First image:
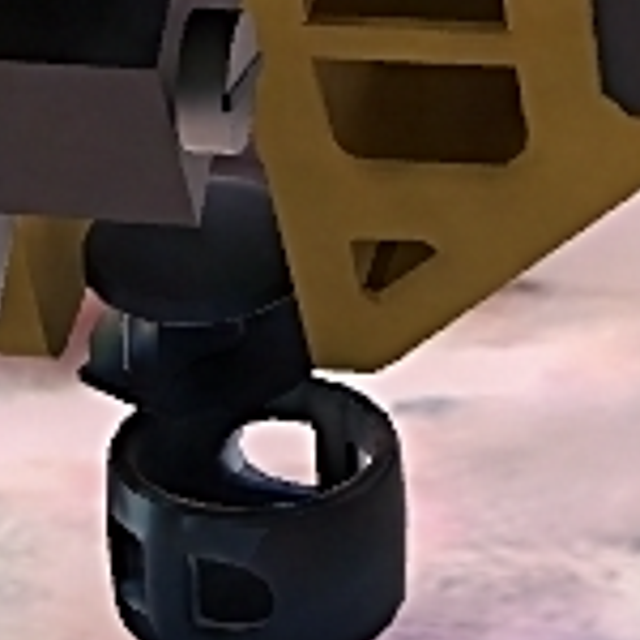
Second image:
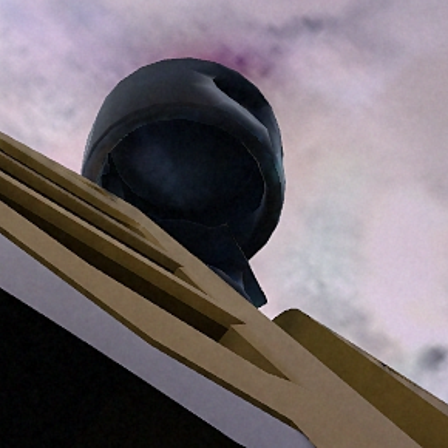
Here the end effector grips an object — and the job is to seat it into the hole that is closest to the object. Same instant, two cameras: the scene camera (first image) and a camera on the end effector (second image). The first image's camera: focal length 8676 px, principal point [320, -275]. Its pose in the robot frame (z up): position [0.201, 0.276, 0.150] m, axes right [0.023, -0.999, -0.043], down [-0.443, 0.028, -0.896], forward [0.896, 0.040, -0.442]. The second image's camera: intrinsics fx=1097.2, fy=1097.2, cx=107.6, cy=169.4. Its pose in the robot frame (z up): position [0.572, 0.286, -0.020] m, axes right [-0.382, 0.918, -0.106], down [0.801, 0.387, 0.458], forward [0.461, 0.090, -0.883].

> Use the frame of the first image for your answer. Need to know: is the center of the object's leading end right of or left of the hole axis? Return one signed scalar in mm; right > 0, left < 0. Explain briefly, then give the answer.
Leading end at [206, 352], hole at [253, 441]
Gap along the axis ≈ 1.5 mm
Pushed straight in, it lands at [208, 375]
Its miss has a component of 41.3 px left
Scale that way ≈ 18.05 px/mm
Offset = 41.3 / 18.05 = 2.3 mm
Answer: -2.3
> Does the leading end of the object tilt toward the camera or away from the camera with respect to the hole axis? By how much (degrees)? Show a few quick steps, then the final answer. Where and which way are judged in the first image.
If it were straight, the object would be seen about 60° from end-on
It's seen about 56° from end-on
Its rear end leans 60 - 56 = 4° toward the camera, so its leading end points away from the camera
Answer: away, 4 degrees
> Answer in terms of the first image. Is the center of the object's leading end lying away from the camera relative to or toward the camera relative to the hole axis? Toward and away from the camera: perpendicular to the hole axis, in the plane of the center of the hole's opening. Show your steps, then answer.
The first image: leading end at [206, 352], hole at [253, 441]
The second image: leading end at [173, 291], hole at [180, 198]
Let g be the gap along the axis, d the offset away from the first image's camera, and s the offset to the right in the first image
s ≈ -2.3 mm
In the first image it looks 5.1 mm out along the axis: 0.86 g + 0.51 d = 5.1
In the second image it looks 7.5 mm out along the axis: 0.48 g + 0.84 d - 0.24 s = 7.5
Solving: g = 1.6 mm, d = 7.4 mm
Answer: away
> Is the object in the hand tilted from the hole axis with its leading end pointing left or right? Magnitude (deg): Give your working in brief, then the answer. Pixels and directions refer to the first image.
Leading end at [206, 352]
10 mm back along its center line: [194, 201]
If it were straight, that would be at [197, 194]
The difference has a component of 3.6 px left
At about 18.12 px/mm, that's 3.6 / 18.12 = 0.2 mm
Its rear end leans asin(0.2 / 10) = 1° that way, so its leading end points right
Answer: right, 1 degree
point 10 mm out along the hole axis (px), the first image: [244, 283]
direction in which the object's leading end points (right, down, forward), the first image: [0.06, 0.86, 0.50]
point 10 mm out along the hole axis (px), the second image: [173, 266]
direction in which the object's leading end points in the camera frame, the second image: [0.07, -0.41, 0.91]
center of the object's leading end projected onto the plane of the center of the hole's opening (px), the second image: [174, 281]
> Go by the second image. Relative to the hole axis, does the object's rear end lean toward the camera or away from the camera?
toward
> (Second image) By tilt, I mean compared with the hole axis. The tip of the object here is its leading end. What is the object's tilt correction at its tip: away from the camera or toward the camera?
The tip needs 3° toward the camera.
